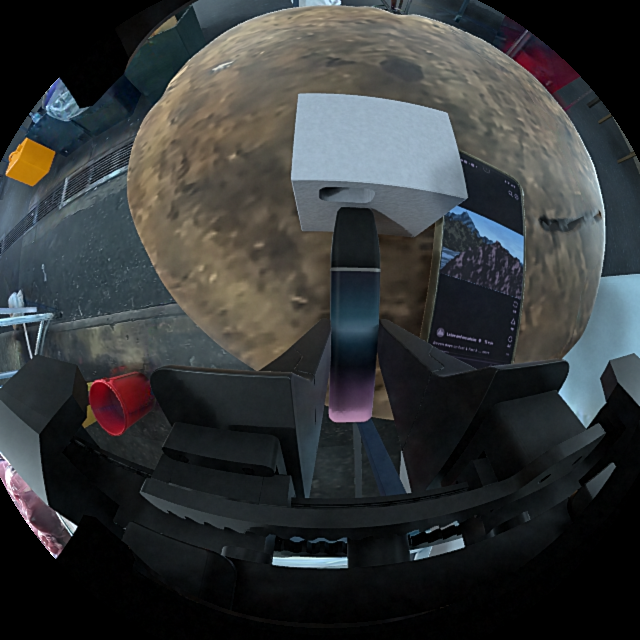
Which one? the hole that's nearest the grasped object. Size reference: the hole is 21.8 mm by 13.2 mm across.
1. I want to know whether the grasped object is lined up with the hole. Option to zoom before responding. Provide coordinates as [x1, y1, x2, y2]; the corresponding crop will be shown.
[220, 160, 470, 410]
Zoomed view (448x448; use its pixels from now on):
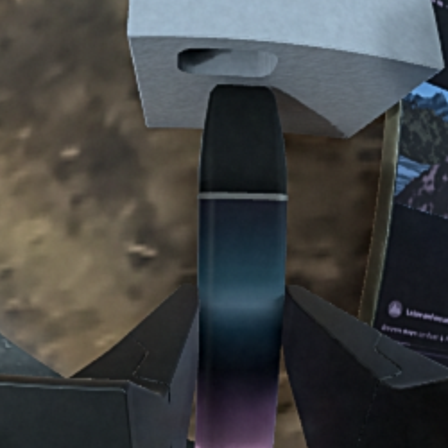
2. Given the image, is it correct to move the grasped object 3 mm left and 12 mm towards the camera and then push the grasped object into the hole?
Not yet. Tilt the grasped object's tail end 7° towards the camera, pivoting on its leading end. Then make that move, and slide it straight in.
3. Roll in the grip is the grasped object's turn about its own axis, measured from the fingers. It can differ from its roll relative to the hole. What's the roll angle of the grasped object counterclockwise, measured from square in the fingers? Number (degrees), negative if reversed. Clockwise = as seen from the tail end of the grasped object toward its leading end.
-1
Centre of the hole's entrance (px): [226, 62]
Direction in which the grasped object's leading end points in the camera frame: [0.00, -0.99, -0.17]
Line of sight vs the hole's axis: 63°
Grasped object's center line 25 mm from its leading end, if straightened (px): [242, 185]
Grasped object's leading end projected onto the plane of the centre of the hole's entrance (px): [241, 84]
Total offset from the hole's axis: 12 mm
